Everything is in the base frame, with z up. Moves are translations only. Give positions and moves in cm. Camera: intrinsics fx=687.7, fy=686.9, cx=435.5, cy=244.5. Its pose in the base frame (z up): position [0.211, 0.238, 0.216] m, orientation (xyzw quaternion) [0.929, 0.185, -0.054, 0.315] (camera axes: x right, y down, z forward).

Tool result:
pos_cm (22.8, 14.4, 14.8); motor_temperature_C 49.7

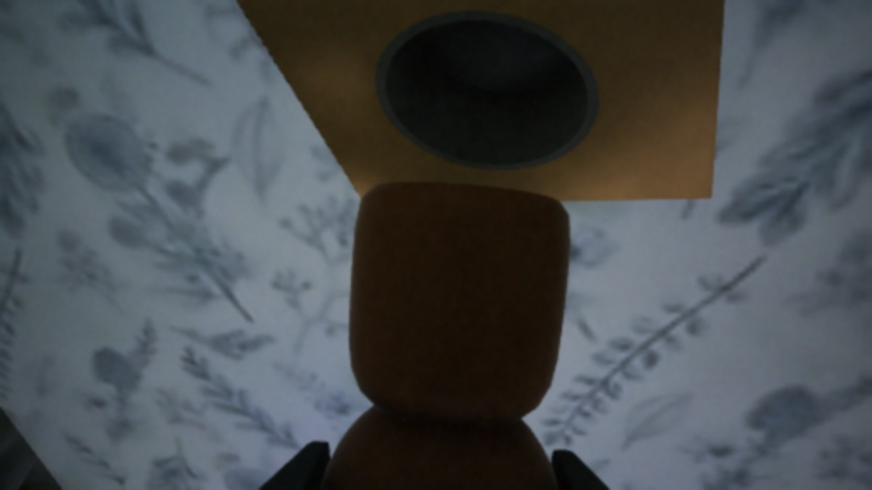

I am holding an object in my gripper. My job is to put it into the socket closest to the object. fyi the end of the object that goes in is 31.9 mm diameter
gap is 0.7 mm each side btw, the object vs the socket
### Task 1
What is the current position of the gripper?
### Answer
(22.8, 14.4, 14.8)
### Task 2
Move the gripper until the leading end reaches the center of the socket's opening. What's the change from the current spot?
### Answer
(-0.3, 0.7, -1.8)
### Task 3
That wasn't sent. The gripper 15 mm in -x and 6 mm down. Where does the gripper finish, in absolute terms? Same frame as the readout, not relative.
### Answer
(21.3, 14.4, 14.2)
